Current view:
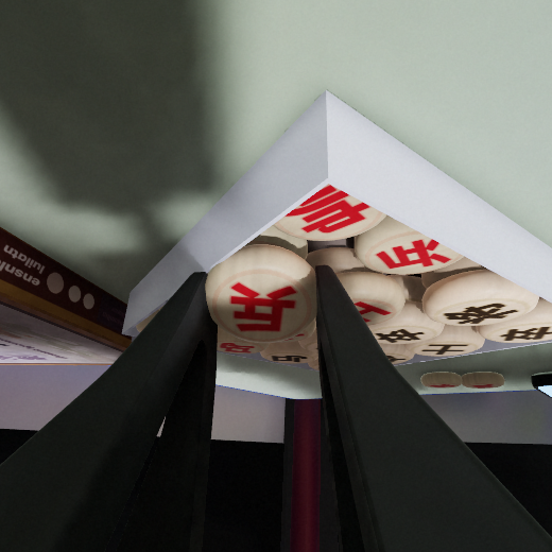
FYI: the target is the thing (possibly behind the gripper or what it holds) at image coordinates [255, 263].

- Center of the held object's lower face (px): (263, 285)
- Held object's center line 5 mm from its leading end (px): (262, 299)
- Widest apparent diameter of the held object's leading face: 106 px
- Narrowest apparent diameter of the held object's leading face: 81 px
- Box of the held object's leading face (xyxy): [210, 240, 316, 322]
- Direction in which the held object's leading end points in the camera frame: [0.06, -0.65, 0.76]
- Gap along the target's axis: 8.1 mm
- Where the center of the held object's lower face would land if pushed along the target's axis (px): (264, 255)
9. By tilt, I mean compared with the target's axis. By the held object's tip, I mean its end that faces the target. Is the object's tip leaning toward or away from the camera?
It's leaning away from the camera.
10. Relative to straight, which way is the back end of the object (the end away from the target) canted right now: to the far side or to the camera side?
Camera side
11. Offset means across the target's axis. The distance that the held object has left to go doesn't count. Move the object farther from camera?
Yes
